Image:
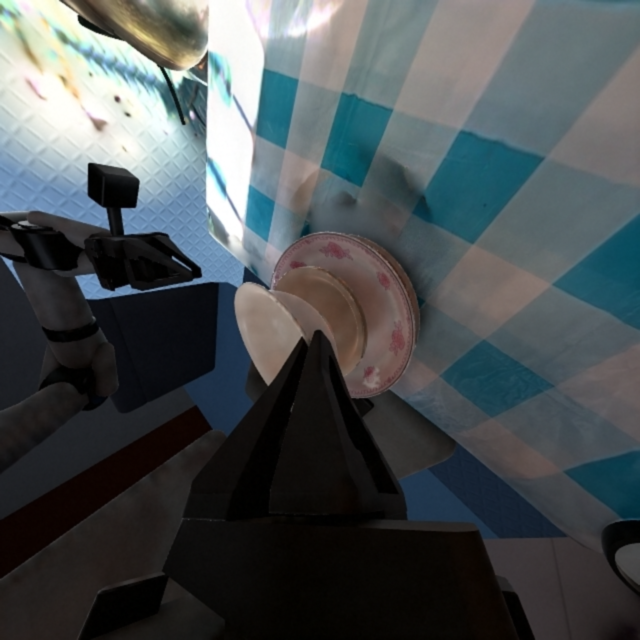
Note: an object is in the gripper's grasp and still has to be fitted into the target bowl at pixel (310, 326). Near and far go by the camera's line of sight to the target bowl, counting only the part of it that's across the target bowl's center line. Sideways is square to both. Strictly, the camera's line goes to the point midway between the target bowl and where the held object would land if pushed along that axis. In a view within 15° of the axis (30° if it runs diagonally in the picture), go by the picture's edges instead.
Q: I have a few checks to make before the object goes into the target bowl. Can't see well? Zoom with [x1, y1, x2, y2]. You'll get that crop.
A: [210, 180, 470, 440]
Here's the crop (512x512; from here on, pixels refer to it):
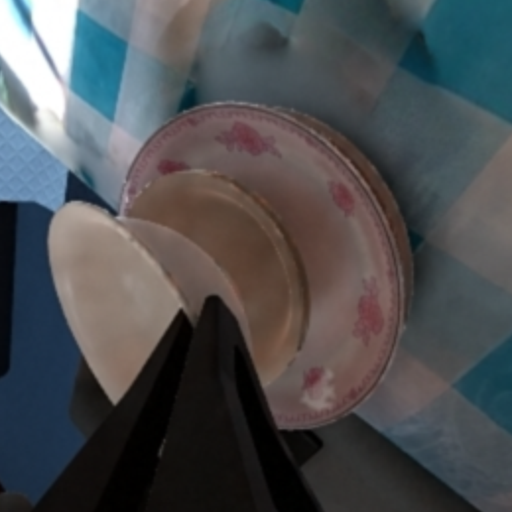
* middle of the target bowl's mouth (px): (198, 288)
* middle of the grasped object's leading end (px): (207, 300)
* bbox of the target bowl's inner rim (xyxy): [126, 179, 294, 383]
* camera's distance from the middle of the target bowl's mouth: 19.8 cm
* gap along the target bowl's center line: 14.1 mm
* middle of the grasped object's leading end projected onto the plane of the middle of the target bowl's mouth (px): (225, 289)
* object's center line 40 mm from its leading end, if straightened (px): (139, 339)
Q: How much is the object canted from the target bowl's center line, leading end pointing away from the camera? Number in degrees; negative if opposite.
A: -11
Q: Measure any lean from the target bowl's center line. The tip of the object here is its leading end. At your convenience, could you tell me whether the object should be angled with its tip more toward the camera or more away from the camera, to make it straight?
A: Away
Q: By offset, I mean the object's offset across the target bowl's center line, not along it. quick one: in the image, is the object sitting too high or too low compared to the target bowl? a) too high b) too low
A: b
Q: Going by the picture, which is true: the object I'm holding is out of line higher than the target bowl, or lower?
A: lower
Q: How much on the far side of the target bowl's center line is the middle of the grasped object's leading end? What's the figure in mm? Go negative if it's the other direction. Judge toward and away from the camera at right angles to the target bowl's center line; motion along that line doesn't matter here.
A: -16.2
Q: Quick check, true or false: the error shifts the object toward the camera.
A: True
